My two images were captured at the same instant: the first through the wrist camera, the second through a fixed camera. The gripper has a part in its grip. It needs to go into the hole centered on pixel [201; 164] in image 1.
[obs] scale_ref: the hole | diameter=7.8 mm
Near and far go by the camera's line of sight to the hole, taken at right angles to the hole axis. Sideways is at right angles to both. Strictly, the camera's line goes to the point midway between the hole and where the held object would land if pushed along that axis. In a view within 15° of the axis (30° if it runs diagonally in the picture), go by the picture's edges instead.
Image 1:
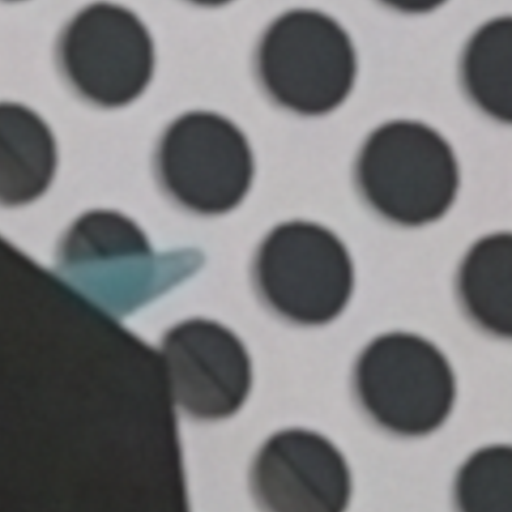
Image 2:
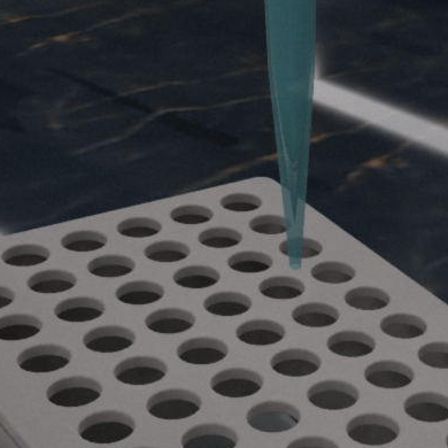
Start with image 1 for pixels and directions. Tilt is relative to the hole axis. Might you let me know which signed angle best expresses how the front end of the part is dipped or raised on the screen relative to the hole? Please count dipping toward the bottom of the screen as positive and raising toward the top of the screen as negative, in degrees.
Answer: +2°
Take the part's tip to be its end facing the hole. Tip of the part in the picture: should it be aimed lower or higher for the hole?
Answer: higher
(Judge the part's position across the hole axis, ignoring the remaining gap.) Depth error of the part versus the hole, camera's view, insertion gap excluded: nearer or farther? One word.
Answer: nearer
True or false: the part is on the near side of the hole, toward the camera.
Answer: True
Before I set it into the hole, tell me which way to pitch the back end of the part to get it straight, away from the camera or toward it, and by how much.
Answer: Away from the camera by 2°
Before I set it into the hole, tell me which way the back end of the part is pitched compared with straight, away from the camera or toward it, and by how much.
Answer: Toward the camera by 2°
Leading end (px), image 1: (195, 259)
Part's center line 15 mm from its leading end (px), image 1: (114, 288)
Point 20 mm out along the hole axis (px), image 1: (97, 205)
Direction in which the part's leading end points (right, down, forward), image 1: [0.37, -0.10, 0.92]
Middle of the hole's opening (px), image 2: (333, 394)
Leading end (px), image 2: (295, 266)
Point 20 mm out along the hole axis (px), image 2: (336, 281)
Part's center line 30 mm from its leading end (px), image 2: (292, 74)
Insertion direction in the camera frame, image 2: [-0.11, 0.83, 0.54]
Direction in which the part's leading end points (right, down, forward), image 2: [-0.09, 0.81, 0.58]
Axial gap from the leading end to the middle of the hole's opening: 20 mm
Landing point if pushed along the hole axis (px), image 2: (294, 377)
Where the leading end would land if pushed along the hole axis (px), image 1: (291, 214)
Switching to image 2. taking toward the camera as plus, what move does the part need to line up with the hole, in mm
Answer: +4 mm
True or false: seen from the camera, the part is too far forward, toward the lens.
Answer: False
